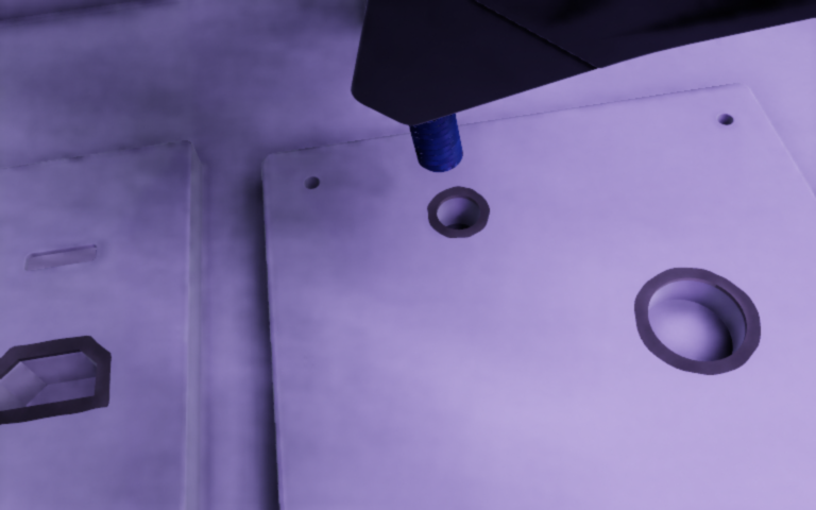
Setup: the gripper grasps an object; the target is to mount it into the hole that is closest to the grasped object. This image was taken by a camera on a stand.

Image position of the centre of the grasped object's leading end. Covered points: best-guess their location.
(440, 157)
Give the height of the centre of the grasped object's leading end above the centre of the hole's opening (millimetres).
19.2 mm
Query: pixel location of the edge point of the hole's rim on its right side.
(480, 211)
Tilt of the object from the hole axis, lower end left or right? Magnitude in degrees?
Right, 7.9 deg
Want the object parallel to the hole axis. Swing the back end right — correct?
Yes
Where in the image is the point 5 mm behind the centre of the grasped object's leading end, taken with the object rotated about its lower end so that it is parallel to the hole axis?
(440, 137)
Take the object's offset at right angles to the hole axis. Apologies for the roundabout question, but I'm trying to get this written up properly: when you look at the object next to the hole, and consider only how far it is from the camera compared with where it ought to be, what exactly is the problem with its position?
It's too close to the camera
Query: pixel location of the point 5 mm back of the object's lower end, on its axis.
(436, 137)
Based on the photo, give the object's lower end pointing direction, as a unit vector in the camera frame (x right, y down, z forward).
[0.19, 0.56, 0.81]
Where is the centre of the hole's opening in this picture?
(458, 212)
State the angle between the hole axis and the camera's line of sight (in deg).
37.2 deg
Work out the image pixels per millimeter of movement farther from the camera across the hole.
3.9
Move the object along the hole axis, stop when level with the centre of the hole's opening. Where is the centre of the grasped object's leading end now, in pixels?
(442, 220)
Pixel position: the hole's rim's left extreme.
(436, 212)
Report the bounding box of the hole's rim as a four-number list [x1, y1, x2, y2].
[436, 194, 480, 229]
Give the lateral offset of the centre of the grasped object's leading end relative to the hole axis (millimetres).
3.9 mm
